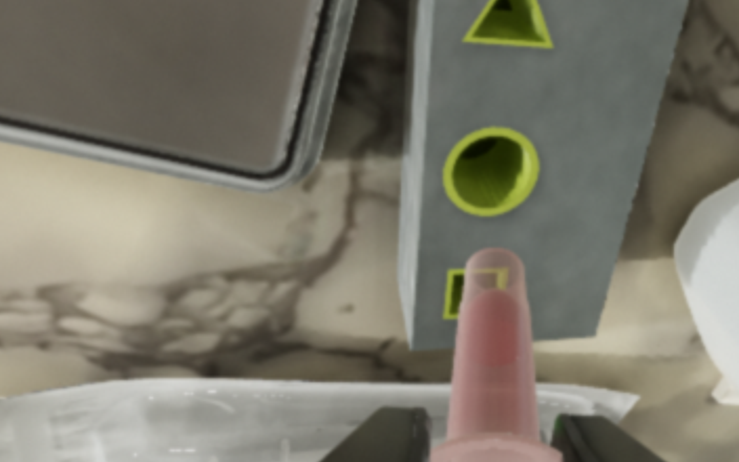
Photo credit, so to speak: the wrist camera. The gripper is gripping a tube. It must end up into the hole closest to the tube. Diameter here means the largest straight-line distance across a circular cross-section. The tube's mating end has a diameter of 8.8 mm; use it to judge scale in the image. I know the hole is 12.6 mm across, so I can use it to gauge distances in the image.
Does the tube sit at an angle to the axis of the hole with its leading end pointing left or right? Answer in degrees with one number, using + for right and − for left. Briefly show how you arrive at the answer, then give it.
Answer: Leading end at (494, 271)
20 mm back along its center line: (493, 387)
If it were straight, that would be at (538, 381)
The difference has a component of 43.4 px left
At about 9.46 px/mm, that's 43.4 / 9.46 = 4.6 mm
Its rear end leans asin(4.6 / 20) = 13° that way, so its leading end points right
So: 13
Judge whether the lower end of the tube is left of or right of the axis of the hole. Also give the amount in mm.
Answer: left, 5.4 mm
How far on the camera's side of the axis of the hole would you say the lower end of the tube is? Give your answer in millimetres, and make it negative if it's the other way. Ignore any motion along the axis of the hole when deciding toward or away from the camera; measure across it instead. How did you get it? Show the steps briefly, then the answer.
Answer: Leading end at (494, 271), hole at (491, 173)
Gap along the axis ≈ 19.9 mm
Pushed straight in, it lands at (465, 198)
Its miss has a component of 11.9 px away from the camera
Scale that way ≈ 5.51 px/mm
Offset = 11.9 / 5.51 = 2.2 mm
So: -2.2
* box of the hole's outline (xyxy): [452, 135, 530, 208]
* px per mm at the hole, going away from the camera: 5.6
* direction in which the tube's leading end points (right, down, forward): [-0.02, -0.58, 0.81]
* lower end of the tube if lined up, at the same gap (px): (526, 242)
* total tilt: 14°
